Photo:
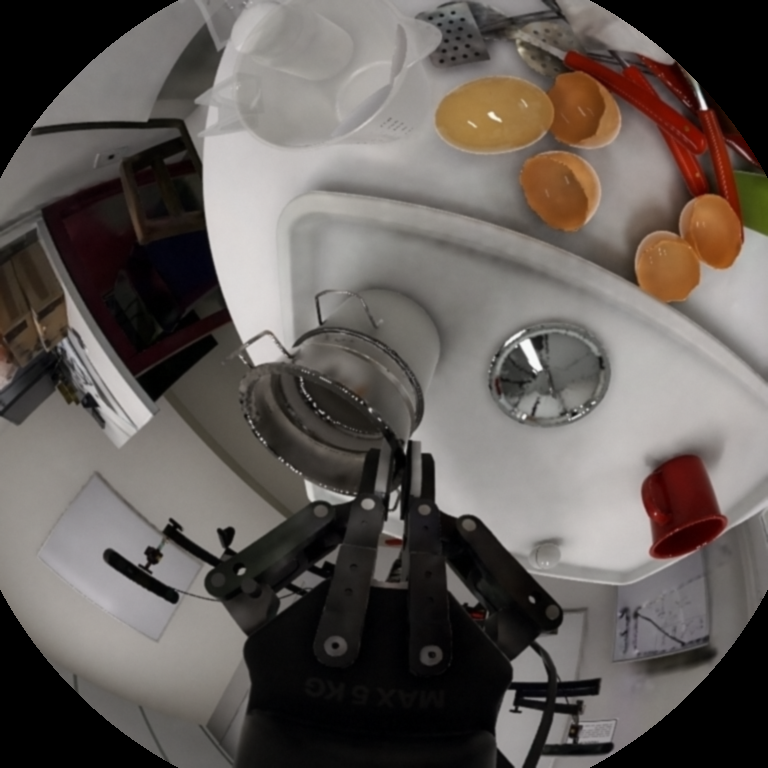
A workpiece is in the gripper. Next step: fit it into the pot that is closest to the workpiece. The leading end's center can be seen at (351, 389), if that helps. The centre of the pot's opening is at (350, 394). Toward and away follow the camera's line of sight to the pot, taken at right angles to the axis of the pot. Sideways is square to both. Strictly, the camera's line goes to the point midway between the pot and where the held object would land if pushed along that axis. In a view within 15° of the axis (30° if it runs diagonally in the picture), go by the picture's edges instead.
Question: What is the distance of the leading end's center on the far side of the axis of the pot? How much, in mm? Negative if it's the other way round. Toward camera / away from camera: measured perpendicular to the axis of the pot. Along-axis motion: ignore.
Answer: -8.4
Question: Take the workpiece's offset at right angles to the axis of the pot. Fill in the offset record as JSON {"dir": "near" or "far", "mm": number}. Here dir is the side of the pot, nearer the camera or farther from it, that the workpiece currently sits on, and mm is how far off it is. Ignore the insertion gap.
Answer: {"dir": "near", "mm": 8.4}
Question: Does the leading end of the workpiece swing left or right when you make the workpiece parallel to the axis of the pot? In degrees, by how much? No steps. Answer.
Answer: left, 1°
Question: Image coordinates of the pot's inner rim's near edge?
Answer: (380, 347)
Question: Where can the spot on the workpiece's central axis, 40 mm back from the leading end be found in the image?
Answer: (320, 436)
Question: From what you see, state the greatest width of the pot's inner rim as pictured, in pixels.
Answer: 140 px
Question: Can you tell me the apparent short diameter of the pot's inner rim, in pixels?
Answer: 93 px
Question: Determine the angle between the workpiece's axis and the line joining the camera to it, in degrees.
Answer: 48°
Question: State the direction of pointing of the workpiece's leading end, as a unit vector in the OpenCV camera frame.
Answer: [0.34, -0.61, 0.72]
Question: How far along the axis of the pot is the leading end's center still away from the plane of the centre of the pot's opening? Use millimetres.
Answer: 3.5 mm
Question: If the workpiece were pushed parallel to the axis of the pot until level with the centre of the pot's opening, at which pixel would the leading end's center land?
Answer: (354, 386)
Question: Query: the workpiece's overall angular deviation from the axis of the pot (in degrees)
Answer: 1°
